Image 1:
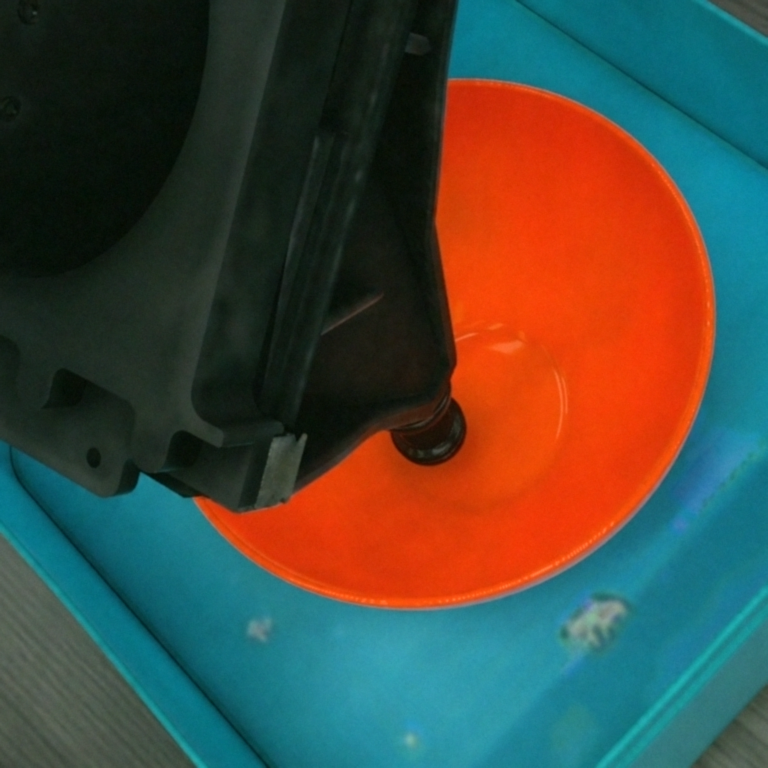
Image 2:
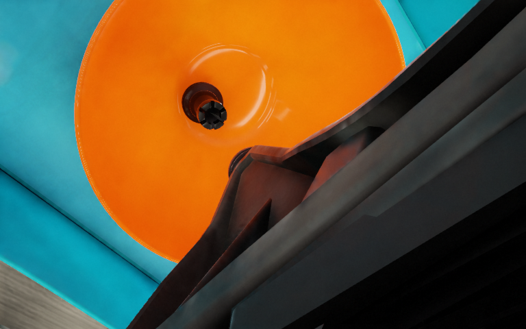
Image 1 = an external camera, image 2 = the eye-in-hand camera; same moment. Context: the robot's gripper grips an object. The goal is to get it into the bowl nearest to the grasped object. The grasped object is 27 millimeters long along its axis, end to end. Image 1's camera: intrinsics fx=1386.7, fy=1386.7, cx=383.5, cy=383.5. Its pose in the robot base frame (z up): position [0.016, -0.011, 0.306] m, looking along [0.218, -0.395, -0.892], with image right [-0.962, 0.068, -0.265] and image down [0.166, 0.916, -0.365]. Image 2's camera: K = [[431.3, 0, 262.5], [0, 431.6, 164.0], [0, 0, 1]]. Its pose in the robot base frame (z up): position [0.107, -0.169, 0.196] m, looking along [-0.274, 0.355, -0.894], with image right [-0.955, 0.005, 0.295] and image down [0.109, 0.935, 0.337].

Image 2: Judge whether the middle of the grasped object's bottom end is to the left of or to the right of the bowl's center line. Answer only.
Left

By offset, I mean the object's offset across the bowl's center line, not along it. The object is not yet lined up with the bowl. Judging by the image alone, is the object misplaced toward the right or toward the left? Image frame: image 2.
Toward the left

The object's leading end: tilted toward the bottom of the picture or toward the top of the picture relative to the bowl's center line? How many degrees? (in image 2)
Down, 4°

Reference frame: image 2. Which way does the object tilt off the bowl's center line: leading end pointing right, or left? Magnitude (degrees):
Left, 2°

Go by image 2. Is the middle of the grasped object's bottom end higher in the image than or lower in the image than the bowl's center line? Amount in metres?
Lower, 0.0154 m
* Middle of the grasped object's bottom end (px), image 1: [409, 395]
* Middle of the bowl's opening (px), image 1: [420, 323]
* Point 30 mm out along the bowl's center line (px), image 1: [379, 255]
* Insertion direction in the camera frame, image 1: [0.27, 0.37, 0.89]
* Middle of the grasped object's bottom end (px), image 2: [251, 170]
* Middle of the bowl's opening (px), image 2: [259, 125]
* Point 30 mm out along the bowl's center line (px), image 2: [291, 153]
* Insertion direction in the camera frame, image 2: [-0.30, -0.34, 0.89]
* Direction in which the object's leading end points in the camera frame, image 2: [-0.32, -0.27, 0.91]
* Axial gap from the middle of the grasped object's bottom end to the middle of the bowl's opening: 0.0010 m
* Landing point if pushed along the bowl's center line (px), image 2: [251, 169]
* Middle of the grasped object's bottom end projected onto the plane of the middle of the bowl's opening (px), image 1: [410, 397]

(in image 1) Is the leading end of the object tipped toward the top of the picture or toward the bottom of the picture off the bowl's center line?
Down
